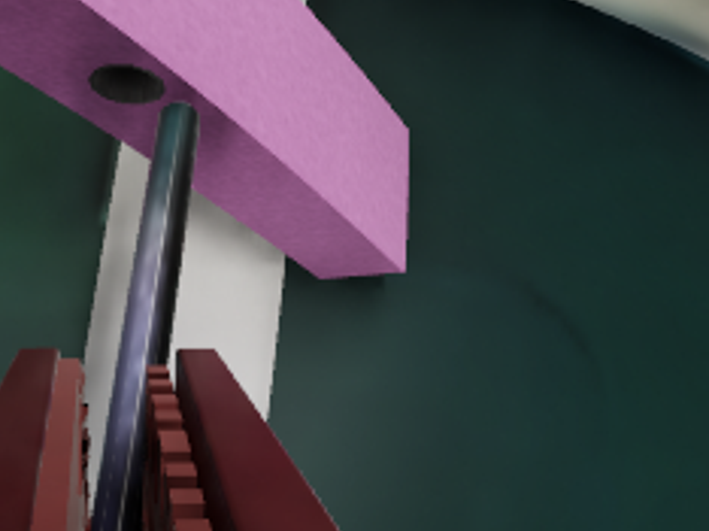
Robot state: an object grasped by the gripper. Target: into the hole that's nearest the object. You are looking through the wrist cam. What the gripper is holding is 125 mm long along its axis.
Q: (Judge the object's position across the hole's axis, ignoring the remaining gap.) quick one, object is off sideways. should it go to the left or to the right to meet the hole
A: to the left

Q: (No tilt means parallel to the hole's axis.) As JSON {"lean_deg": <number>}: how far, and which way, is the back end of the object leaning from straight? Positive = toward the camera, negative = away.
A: {"lean_deg": 13}
